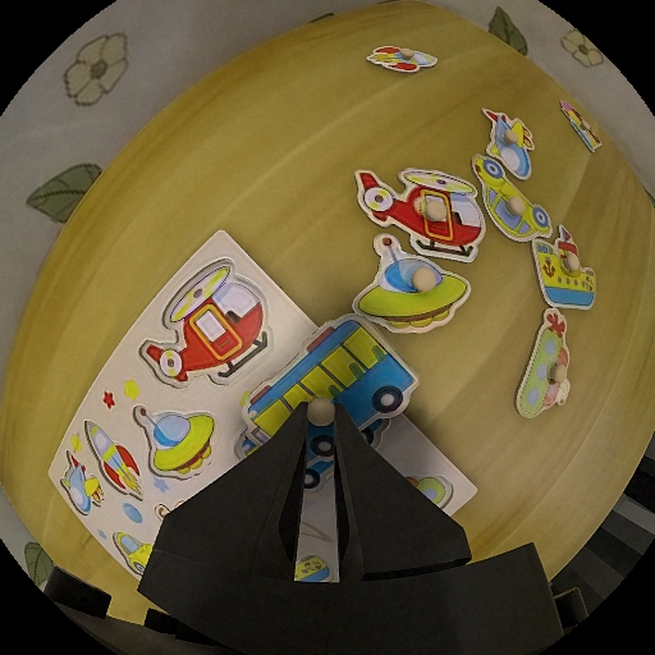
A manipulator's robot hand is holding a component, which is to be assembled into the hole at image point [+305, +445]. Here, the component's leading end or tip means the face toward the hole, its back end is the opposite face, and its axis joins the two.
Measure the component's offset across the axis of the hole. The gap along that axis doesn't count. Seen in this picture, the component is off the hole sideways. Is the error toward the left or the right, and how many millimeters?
Toward the right, 4.9 mm
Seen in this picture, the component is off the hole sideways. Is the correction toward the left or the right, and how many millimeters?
Toward the left, 4.9 mm
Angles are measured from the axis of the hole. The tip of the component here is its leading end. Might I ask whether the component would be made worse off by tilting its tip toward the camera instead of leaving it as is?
Yes
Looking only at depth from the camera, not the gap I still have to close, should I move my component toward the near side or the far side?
Toward the far side.
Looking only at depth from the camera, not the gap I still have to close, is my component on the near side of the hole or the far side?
It's on the near side.
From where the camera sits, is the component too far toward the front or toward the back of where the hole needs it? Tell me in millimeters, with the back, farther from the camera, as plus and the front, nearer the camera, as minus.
-26.2 mm
